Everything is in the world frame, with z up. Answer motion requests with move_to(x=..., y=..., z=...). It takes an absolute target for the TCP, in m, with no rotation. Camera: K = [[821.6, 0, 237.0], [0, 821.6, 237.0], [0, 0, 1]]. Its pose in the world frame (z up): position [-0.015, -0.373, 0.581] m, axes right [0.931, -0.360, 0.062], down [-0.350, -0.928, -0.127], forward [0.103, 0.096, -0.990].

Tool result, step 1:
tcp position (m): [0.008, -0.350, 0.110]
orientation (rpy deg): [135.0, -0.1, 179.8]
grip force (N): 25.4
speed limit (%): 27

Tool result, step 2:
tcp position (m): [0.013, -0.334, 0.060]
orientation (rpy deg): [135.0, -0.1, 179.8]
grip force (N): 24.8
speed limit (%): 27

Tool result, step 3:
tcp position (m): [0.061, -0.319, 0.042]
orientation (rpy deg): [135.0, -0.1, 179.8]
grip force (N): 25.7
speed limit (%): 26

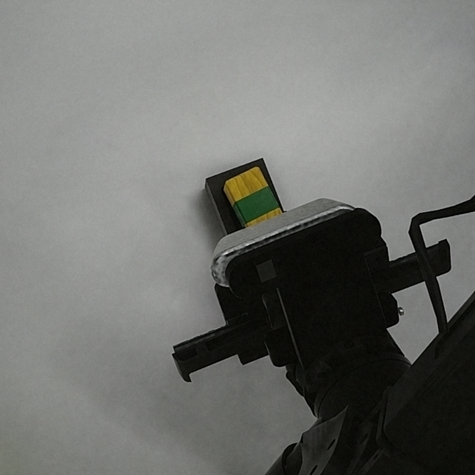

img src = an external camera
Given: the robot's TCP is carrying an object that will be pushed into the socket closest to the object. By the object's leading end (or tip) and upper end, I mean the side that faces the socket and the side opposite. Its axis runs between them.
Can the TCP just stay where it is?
move_to(x=0.061, y=-0.319, z=0.042)
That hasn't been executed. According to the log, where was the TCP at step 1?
[0.008, -0.350, 0.110]
